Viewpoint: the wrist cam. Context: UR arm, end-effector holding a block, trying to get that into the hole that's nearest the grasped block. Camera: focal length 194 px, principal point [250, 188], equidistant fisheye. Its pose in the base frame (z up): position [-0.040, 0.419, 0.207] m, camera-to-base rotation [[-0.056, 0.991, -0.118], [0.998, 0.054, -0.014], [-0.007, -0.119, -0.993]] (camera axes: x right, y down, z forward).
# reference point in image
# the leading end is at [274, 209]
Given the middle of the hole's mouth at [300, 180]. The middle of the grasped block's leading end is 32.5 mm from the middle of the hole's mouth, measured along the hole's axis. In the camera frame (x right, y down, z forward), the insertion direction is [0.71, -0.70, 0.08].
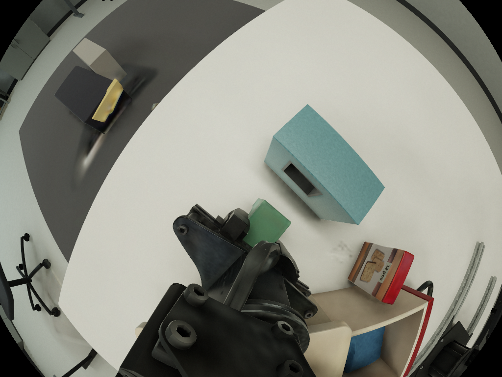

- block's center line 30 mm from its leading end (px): [251, 236]
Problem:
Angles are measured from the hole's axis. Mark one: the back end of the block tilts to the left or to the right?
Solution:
right
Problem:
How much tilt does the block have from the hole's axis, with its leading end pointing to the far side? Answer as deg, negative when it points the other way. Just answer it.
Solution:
-0.7
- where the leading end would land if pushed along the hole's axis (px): [300, 182]
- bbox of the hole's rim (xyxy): [283, 162, 320, 195]
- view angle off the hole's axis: 73.6 degrees
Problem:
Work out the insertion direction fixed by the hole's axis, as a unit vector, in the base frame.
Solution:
[-0.75, 0.66, 0.00]
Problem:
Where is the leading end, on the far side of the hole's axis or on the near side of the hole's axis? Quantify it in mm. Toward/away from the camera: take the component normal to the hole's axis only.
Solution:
Hard to tell from this view: somewhere between 0.0 mm and 13.0 mm to the far side. A closer look or another angle would help.
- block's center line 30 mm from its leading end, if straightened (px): [249, 234]
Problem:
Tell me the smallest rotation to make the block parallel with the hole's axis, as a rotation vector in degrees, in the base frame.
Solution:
[0, 0, -5]
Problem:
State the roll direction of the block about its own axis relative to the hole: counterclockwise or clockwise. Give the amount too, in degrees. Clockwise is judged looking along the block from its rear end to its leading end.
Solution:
clockwise, 6.9 degrees
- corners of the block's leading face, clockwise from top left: [258, 197], [264, 199], [292, 222], [282, 217]
